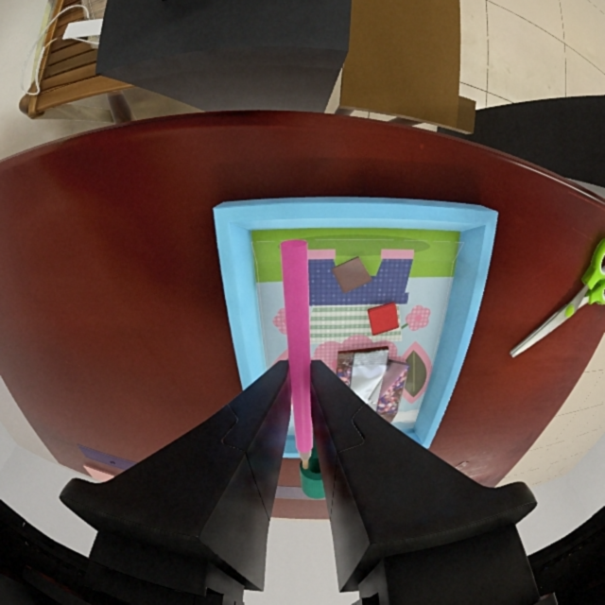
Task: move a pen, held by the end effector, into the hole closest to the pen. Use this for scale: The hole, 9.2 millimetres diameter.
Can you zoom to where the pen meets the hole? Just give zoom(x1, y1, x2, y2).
zoom(260, 410, 360, 510)
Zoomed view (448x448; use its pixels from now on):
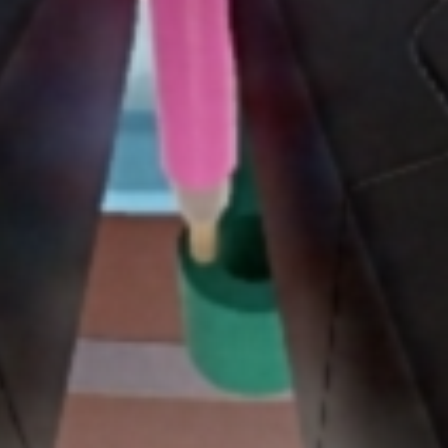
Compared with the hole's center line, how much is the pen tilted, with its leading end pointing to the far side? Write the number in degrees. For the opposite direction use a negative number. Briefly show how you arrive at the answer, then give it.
If it were straight, the pen would be seen about 30° from end-on
It's seen about 30° from end-on
Its back end leans 30 - 30 = 0°
So: 0
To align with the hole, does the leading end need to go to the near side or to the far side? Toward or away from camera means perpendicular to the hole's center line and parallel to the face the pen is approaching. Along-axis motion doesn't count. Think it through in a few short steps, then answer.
Leading end at (204, 253), hole at (256, 247)
Gap along the axis ≈ 0.7 mm
Pushed straight in, it lands at (204, 256)
Its miss has a component of 7.1 px to the near side
Scale that way ≈ 7.51 px/mm
Offset = 7.1 / 7.51 = 0.9 mm
So: far side
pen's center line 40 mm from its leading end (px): (191, 27)
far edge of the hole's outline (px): (255, 213)
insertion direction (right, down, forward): [0.04, 0.89, 0.46]
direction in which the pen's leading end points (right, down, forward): [0.04, 0.88, 0.47]
